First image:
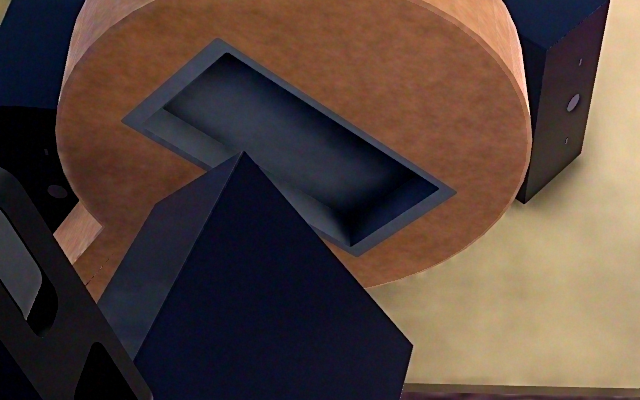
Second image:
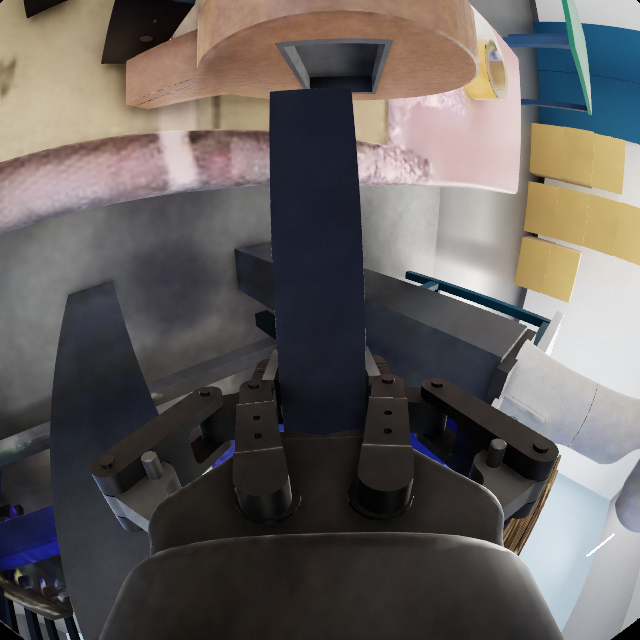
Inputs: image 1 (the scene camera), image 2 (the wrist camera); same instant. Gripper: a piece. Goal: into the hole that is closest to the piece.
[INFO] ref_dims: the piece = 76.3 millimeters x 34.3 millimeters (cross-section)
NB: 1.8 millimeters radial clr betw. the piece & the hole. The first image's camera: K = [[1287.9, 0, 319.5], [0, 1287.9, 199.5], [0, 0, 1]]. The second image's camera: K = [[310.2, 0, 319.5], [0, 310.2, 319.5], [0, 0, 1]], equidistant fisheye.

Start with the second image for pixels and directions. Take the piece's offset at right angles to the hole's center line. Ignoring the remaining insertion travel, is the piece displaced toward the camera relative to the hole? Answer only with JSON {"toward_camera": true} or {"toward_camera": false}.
{"toward_camera": false}
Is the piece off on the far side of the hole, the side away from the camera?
Yes
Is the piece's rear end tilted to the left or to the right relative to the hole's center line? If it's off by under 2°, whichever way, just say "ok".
ok
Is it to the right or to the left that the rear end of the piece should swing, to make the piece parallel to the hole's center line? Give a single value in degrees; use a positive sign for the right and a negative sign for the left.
-2
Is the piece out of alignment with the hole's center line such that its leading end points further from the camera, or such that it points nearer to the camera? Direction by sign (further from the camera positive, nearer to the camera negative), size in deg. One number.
+20
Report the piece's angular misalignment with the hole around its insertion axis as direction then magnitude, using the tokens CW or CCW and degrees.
CW 7
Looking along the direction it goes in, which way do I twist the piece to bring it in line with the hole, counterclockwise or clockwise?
Twist it 7° counterclockwise.
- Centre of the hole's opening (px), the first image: (293, 157)
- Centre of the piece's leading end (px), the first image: (285, 275)
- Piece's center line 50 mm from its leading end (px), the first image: (237, 394)
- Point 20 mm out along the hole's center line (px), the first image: (292, 212)
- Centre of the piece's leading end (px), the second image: (311, 127)
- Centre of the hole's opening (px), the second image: (338, 73)
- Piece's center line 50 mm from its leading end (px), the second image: (315, 215)
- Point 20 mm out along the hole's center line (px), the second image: (339, 109)
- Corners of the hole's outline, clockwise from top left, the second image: (283, 47), (385, 44), (372, 92), (309, 92)
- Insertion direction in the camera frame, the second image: [-0.02, -0.89, -0.46]
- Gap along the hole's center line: 28 mm
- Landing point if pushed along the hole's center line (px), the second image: (310, 80)
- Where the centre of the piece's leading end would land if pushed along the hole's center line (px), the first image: (288, 200)
